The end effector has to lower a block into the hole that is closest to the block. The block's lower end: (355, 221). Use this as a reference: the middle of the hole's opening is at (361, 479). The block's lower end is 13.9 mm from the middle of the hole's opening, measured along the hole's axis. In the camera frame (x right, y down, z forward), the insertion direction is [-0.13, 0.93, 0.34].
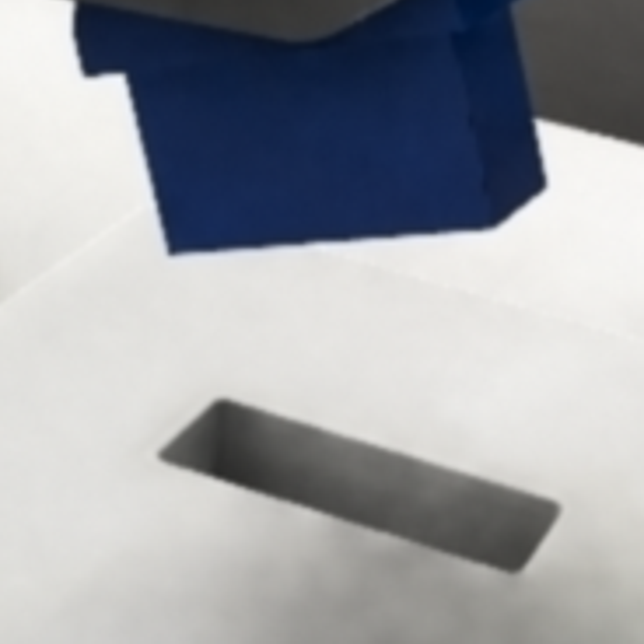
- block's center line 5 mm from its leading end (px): (333, 122)
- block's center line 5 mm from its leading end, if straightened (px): (368, 126)
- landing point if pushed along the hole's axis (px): (323, 472)
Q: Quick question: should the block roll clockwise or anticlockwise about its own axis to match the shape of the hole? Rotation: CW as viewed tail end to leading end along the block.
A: anticlockwise
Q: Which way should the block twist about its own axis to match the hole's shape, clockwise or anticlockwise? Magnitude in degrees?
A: 4.5° anticlockwise
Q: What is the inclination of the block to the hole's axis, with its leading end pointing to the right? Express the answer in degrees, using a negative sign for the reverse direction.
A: 19.7
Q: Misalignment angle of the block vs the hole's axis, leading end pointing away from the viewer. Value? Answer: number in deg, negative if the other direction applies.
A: -9.0
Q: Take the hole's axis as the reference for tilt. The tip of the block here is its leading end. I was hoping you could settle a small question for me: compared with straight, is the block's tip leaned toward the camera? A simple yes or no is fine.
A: Yes
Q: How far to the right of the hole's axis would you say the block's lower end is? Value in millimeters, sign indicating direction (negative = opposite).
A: -2.0
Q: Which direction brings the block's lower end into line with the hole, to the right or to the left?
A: right
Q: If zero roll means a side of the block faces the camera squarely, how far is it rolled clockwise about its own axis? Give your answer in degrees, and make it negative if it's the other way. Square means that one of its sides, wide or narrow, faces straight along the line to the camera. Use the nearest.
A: 31.0
